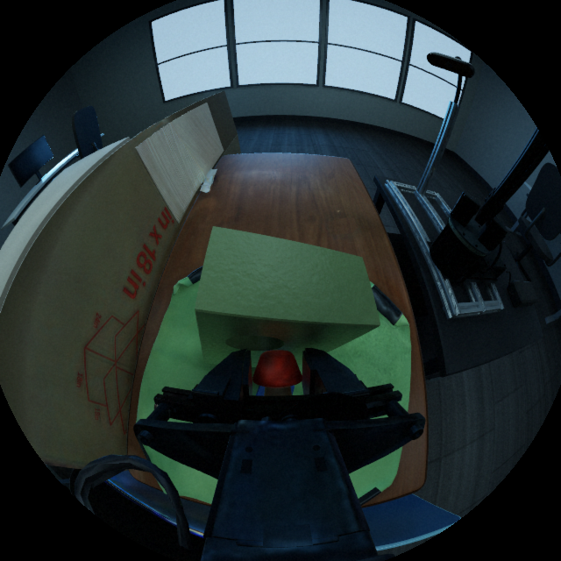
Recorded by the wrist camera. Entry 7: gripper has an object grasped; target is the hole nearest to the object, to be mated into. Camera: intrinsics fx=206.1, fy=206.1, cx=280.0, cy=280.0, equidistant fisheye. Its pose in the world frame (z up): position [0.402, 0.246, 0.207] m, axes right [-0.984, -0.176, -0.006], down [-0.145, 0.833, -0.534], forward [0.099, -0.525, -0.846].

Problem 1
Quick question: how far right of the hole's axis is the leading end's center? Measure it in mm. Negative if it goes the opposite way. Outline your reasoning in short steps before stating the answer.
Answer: Leading end at (276, 350), hole at (254, 344)
Gap along the axis ≈ 3.3 mm
Pushed straight in, it lands at (276, 343)
Its miss has a component of 21.9 px right
Scale that way ≈ 1.89 px/mm
Offset = 21.9 / 1.89 = 11.6 mm
So: 11.6
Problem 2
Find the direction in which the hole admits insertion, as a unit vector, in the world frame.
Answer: [0.20, -0.98, 0.00]
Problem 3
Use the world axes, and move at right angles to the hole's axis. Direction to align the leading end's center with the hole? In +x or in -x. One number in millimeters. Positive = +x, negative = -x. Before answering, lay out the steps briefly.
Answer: Move right ≈ -11.6 mm, along [-0.98, -0.20, -0.07]
Move away from the camera ≈ 0.7 mm, along [0.07, 0.01, -1.00]
x: -11.6 × -0.98 + 0.7 × 0.07 = 11.4 mm
So: 11.4
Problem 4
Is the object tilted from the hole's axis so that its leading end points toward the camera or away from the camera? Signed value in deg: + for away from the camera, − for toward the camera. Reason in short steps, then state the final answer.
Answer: If it were straight, the object would be seen about 77° from end-on
It's seen about 93° from end-on
Its back end leans 93 - 77 = 16° away from the camera, so its leading end points toward the camera
So: -16
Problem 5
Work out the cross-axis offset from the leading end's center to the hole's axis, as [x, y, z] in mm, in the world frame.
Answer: [11.3, 2.4, 0.1]
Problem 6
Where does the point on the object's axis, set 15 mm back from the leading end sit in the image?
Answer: (277, 377)
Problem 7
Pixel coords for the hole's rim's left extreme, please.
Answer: (225, 343)
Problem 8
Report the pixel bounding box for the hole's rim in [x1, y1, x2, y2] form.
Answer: [225, 335, 284, 350]
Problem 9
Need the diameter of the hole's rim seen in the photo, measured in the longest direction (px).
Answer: 60
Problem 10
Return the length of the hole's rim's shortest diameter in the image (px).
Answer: 15
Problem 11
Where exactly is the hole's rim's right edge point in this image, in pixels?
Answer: (284, 344)
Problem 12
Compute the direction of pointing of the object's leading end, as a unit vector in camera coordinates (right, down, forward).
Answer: [-0.02, -0.96, 0.28]
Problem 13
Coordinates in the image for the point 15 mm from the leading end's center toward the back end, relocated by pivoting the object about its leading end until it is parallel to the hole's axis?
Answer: (277, 378)
